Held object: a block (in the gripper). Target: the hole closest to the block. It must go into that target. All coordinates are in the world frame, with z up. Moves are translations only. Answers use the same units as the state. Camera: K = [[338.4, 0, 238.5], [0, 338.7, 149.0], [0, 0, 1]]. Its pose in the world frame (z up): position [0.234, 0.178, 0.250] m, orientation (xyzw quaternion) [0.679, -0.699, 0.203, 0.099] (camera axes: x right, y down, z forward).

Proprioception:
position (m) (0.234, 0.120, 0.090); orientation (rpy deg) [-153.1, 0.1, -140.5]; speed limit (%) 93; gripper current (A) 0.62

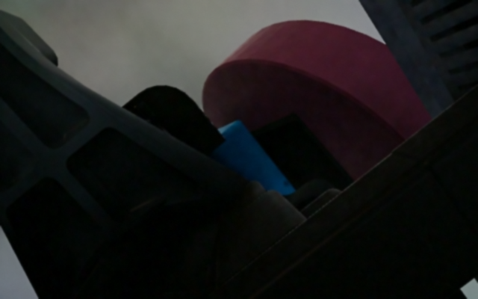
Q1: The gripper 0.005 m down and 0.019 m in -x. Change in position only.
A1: (-0.019, 0.000, -0.005)
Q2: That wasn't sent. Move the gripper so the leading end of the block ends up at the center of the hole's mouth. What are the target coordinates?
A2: (0.229, 0.101, 0.099)
